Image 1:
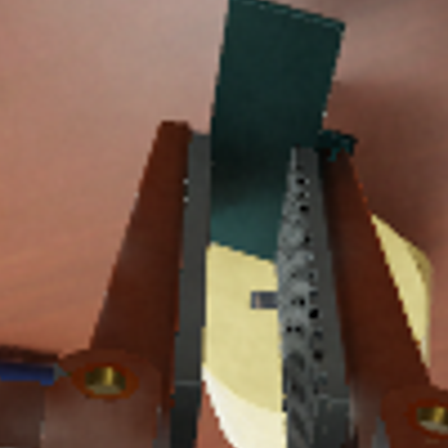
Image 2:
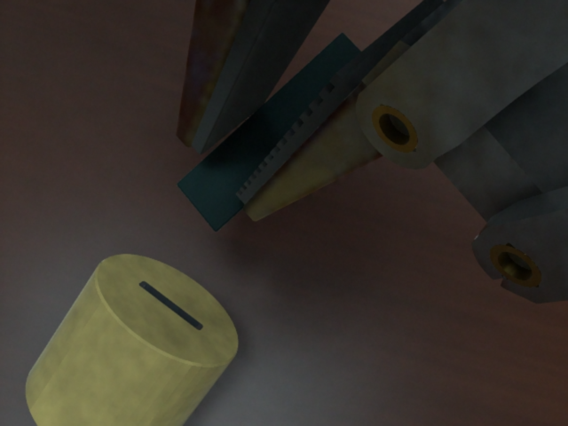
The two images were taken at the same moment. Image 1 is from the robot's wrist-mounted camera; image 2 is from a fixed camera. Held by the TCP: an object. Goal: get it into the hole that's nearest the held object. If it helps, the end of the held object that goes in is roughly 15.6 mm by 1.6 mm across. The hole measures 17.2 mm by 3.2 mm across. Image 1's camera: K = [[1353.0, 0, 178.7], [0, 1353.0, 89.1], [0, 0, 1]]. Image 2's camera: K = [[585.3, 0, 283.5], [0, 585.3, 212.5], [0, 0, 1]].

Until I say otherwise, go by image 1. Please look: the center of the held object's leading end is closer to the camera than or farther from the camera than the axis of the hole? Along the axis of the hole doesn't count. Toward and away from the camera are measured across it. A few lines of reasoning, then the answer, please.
Image 1: leading end at [240, 250], hole at [305, 302]
Image 2: leading end at [196, 208], hole at [171, 305]
Let g be the gap along the axis, d the offset away from image 1's camera, and s the offset to the right in image 1
s ≈ -8.7 mm
In image 1 it looks 9.5 mm out along the axis: 0.43 g + 0.9 d + 0.04 s = 9.5
In image 2 it looks 22.0 mm out along the axis: 0.89 g + 0.46 d + 0.07 s = 22.0
Solving: g = 26.2 mm, d = -1.6 mm
Answer: closer

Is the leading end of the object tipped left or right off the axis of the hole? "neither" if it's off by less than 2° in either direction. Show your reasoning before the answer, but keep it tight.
Leading end at [240, 250]
50 mm back along its center line: [283, 27]
If it were straight, that would be at [197, 70]
The difference has a component of 94.1 px right
At about 7.79 px/mm, that's 94.1 / 7.79 = 12.1 mm
Its rear end leans asin(12.1 / 50) = 14° that way, so its leading end points left
Answer: left

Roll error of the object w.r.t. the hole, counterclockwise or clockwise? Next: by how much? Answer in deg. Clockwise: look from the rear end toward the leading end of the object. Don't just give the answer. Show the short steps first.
Across its leading end, its midline runs from [193, 235] to [288, 265]
Matched to the hole, that would run from [191, 242] to [289, 257]
So it's rolled about 11° clockwise
Answer: 11° clockwise

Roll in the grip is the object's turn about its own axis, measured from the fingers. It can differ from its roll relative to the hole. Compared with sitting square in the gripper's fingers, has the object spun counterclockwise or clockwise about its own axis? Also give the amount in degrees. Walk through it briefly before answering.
Across its leading end, its midline runs from [193, 235] to [288, 265]
Square in the fingers, that would run from [191, 244] to [289, 255]
So it's rolled about 14° clockwise
Answer: 14° clockwise

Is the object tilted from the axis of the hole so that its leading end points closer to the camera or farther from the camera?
closer
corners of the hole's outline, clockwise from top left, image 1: [256, 291], [355, 295], [354, 312], [255, 308]
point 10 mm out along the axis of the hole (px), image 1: [300, 276]
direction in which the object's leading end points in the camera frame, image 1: [-0.08, 0.67, 0.74]
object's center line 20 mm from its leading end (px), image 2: [257, 152]
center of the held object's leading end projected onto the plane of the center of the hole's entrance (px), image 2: [140, 290]
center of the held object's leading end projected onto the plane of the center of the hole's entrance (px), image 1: [257, 319]

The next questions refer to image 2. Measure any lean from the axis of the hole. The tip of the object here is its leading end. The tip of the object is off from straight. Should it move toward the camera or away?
away

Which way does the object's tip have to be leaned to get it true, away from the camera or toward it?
Away
